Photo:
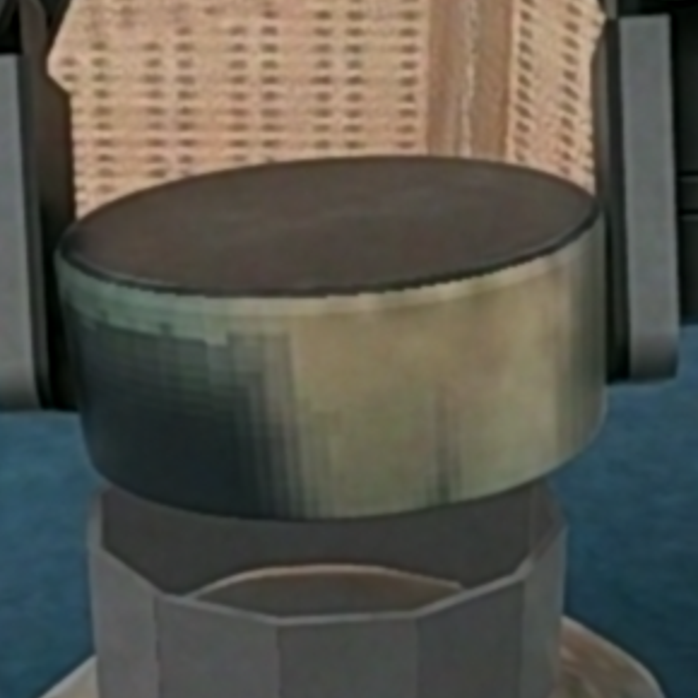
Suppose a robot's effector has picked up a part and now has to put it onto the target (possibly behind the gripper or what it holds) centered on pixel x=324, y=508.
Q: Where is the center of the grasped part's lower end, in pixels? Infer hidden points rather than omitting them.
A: (344, 419)

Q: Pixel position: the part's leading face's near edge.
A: (345, 522)

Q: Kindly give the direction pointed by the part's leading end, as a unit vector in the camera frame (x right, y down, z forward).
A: [0.07, 0.91, 0.42]

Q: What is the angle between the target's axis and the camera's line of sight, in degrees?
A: 64 deg

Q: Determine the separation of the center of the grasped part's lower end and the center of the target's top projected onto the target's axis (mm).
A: 7 mm

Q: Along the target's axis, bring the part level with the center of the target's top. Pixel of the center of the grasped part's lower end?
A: (344, 472)

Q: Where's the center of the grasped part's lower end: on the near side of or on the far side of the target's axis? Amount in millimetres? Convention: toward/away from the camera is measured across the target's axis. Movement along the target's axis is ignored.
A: far side, 10 mm

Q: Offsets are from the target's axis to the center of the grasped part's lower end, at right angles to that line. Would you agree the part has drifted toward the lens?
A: No

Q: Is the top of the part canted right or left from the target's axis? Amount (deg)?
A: left, 4 deg

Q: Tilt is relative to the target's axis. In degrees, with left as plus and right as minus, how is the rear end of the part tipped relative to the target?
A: +4°

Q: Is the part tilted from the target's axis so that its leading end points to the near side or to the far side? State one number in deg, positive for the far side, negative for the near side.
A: -3

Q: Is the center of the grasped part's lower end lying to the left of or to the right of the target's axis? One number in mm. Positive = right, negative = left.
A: 2

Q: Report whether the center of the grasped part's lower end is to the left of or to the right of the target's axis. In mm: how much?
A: right, 2 mm
